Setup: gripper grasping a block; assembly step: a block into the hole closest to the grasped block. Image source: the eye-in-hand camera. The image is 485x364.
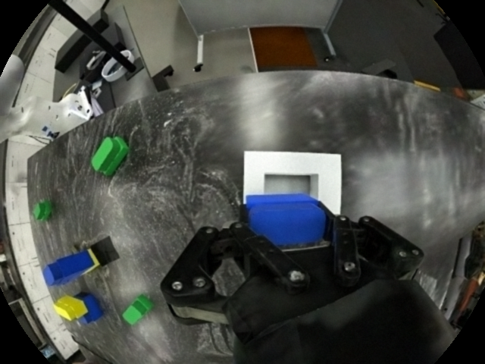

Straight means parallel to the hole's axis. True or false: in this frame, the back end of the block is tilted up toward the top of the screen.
False
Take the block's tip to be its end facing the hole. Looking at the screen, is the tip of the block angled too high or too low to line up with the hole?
Too high
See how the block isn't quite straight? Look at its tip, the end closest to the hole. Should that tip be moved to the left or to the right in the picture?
Right
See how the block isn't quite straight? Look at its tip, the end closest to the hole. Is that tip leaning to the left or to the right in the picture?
Left
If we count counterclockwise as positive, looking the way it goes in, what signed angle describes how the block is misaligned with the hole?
2°
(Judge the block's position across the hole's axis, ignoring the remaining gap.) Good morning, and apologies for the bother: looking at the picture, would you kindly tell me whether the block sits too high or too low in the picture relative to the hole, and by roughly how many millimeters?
Too low, by 22.7 mm
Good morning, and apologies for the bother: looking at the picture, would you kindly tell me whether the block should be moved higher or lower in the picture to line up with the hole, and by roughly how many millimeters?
Higher, by 22.7 mm
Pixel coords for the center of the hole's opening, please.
x=291, y=187
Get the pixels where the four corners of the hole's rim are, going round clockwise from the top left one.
x=264, y=172, x=318, y=173, x=318, y=201, x=263, y=201
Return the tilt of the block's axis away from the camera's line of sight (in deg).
18
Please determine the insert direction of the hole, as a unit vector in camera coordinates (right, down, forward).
[0.09, 0.02, 1.00]
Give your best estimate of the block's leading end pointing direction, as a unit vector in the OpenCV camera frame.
[0.00, -0.10, 1.00]
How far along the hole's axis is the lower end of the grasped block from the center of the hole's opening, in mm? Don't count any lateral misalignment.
Hard to tell when looking along the axis: roughly 10 to 32 mm. A side view would settle it.
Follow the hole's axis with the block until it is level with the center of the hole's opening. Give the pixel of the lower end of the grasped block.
x=274, y=207
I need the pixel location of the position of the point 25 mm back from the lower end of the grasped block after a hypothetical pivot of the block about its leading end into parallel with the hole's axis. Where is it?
x=278, y=212
